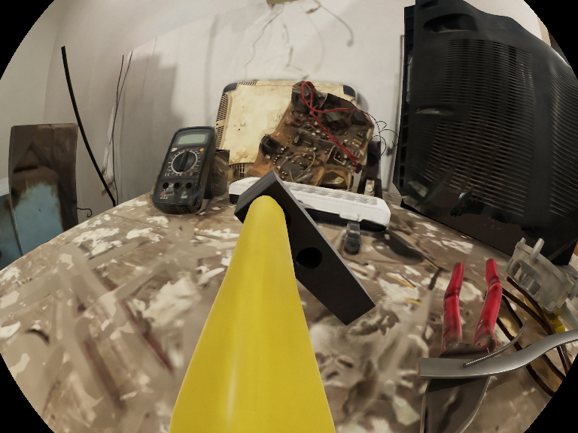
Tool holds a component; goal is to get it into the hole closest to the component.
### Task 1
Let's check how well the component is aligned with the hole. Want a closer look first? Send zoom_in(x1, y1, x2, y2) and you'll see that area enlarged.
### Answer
zoom_in(190, 140, 340, 290)
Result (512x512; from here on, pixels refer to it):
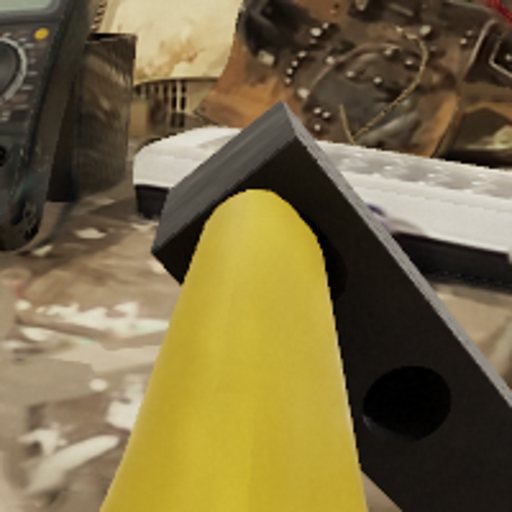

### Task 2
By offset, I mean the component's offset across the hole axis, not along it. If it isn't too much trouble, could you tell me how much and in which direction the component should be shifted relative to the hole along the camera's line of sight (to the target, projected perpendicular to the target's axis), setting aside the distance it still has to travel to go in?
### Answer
5.1 mm away from the camera

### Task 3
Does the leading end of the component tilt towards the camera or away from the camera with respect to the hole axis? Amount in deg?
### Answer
towards, 0.5 degrees

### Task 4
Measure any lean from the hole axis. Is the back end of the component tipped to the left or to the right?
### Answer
left

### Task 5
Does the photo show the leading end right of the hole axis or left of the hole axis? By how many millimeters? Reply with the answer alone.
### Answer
left, 2.3 mm
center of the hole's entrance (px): (286, 268)
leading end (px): (263, 241)
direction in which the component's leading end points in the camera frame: [-0.06, -0.38, 0.92]
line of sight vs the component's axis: 20.7 degrees
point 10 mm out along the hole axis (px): (291, 299)
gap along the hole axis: 2.6 mm
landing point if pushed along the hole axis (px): (262, 234)
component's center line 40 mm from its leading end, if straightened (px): (285, 415)
